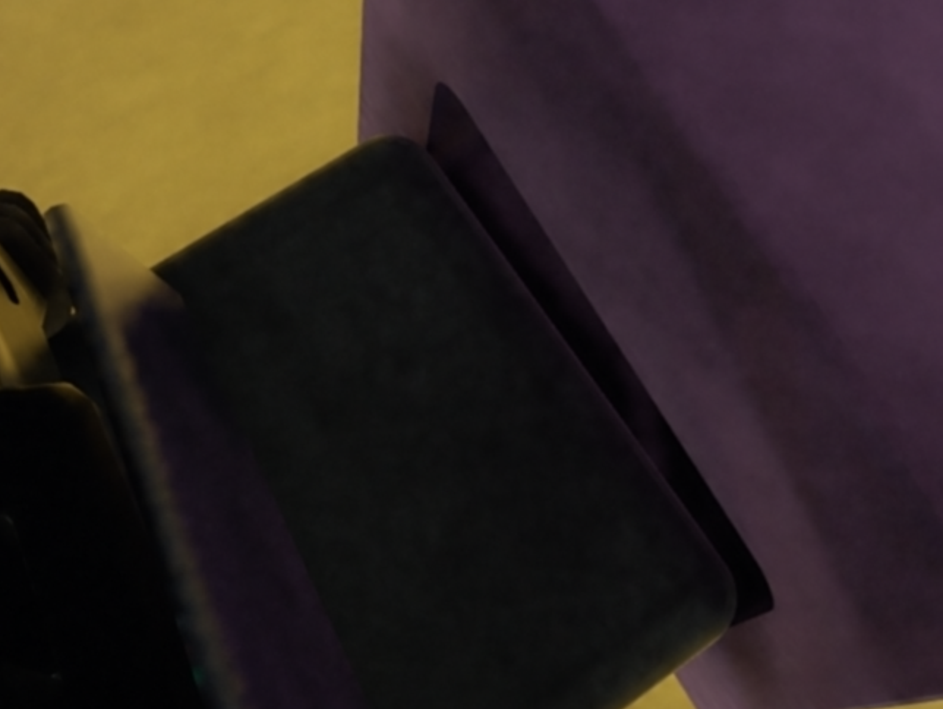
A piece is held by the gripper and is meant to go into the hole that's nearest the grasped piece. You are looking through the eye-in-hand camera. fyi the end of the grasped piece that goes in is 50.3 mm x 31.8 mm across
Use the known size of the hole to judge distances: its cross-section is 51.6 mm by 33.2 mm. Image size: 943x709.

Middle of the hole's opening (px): (578, 374)
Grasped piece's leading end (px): (565, 388)
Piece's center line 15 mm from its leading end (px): (422, 484)
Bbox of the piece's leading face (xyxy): [412, 116, 757, 626]
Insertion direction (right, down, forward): [0.82, -0.48, 0.31]
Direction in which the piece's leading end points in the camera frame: [0.80, -0.53, 0.29]
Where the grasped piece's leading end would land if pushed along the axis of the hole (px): (580, 378)

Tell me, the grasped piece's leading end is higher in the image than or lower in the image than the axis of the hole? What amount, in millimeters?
Lower, 0.4 mm

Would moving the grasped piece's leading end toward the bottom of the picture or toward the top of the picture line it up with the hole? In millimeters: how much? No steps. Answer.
Up, 0.4 mm

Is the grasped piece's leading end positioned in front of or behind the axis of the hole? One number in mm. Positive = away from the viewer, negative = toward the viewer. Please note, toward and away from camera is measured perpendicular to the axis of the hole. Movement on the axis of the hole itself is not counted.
0.2

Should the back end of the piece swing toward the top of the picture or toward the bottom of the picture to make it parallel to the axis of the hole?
Up

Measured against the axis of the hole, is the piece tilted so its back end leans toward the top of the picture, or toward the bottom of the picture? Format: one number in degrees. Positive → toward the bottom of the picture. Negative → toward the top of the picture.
2.8

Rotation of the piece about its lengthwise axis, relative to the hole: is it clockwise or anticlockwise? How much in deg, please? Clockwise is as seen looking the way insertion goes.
Anticlockwise, 0.7°

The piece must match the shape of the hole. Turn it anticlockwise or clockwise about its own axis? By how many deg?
Clockwise, 0.7°

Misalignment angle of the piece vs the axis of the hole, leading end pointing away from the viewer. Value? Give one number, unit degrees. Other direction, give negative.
-1.4

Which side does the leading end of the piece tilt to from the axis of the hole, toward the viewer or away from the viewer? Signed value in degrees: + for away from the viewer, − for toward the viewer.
-1.4
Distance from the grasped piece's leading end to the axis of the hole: 0.5 mm
